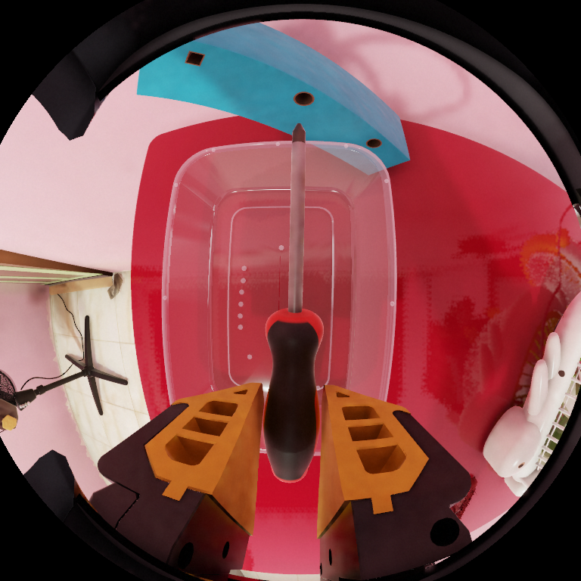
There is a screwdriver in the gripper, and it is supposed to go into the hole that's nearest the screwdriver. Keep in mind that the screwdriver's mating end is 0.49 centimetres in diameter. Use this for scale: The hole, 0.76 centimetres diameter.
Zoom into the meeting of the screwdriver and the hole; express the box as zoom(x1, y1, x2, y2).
zoom(220, 30, 380, 190)
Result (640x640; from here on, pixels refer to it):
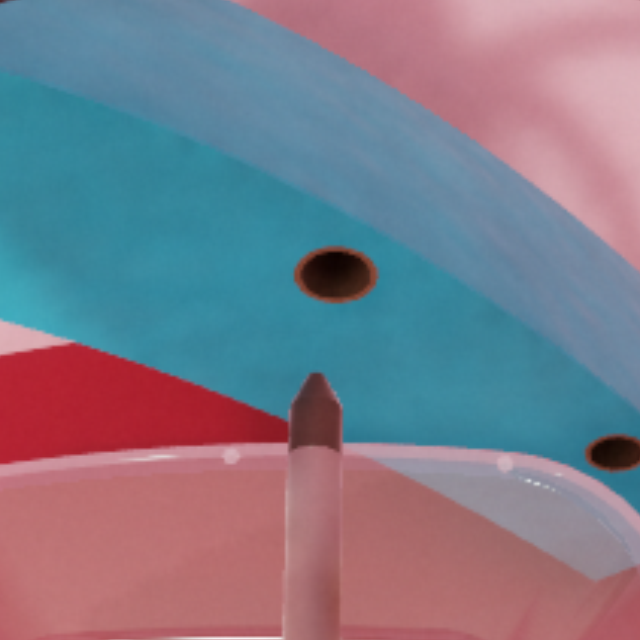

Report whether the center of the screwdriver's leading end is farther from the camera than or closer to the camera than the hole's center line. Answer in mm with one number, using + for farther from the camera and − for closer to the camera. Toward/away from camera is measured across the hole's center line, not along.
-6.6

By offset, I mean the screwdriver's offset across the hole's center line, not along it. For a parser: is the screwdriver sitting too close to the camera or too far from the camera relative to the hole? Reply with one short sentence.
It is too close to the camera.

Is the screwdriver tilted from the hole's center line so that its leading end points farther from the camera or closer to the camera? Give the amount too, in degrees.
Closer, 10°

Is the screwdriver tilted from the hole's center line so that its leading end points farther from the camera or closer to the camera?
Closer
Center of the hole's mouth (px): (335, 275)
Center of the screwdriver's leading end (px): (316, 374)
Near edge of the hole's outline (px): (336, 251)
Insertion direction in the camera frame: [0.02, -1.00, 0.01]
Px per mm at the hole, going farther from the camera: 6.2
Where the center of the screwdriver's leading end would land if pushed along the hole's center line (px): (317, 232)
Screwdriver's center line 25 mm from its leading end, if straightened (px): (313, 599)
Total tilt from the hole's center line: 10°
